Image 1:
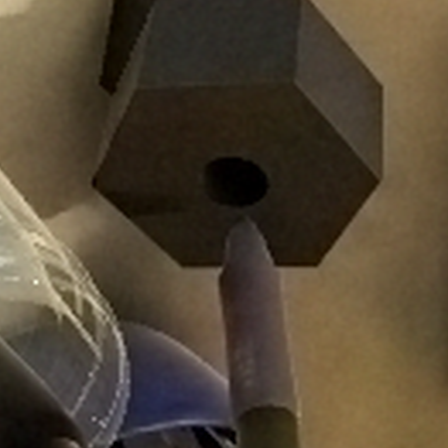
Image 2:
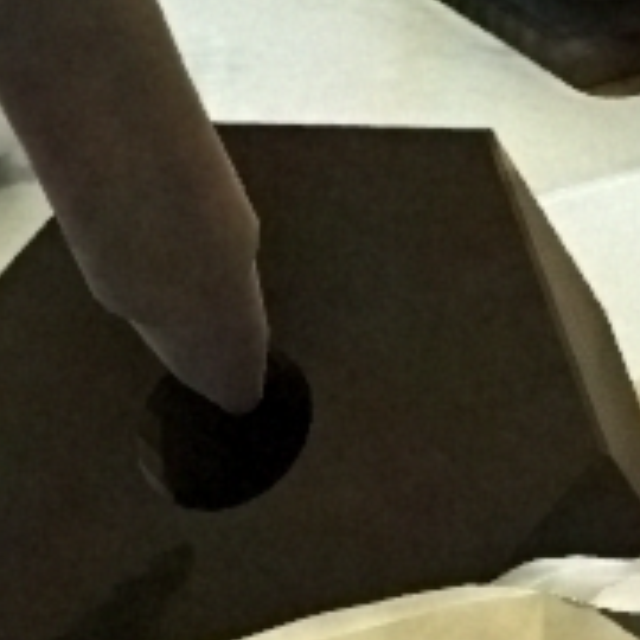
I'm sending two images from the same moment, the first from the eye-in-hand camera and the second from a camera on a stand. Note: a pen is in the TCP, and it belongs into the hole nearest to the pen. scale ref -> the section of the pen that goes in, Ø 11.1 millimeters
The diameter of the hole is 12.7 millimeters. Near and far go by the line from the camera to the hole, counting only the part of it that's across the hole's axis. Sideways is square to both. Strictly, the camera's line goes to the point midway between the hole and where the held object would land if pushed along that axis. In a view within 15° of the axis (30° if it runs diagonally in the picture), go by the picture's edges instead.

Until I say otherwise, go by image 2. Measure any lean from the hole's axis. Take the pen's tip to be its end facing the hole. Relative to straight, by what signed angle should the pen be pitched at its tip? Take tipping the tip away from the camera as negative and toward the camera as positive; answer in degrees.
-3°
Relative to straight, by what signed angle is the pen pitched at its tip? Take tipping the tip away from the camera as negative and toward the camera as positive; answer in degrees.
+3°
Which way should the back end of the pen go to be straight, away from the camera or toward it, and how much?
Toward the camera, 3 degrees.
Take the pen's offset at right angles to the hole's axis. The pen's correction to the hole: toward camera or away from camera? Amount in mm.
Away from camera, 3.6 mm.
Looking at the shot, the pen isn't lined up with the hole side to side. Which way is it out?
Right
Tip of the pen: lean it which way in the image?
Right
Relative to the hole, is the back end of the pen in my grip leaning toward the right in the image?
Yes
